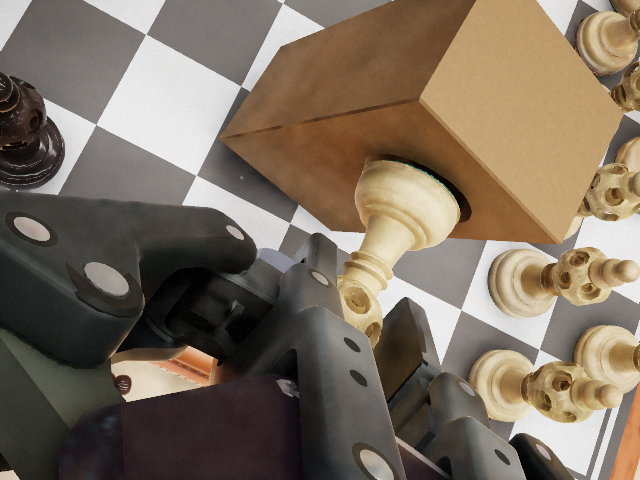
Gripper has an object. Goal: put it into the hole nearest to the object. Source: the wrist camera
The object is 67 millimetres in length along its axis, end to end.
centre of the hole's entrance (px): [416, 190]
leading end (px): [411, 192]
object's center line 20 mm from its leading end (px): [378, 252]
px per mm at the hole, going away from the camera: 1.4
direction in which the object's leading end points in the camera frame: [0.48, -0.80, 0.37]
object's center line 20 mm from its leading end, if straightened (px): [376, 254]
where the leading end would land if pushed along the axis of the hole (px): [417, 182]
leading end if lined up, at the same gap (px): [410, 200]
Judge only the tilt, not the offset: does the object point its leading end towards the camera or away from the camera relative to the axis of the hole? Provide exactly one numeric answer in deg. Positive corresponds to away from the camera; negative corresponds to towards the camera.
+6
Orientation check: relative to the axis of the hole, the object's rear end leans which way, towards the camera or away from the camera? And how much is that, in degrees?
6 degrees towards
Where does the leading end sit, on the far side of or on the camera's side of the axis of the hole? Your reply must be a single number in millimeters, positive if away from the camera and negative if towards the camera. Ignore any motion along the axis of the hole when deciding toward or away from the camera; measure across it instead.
-5.3
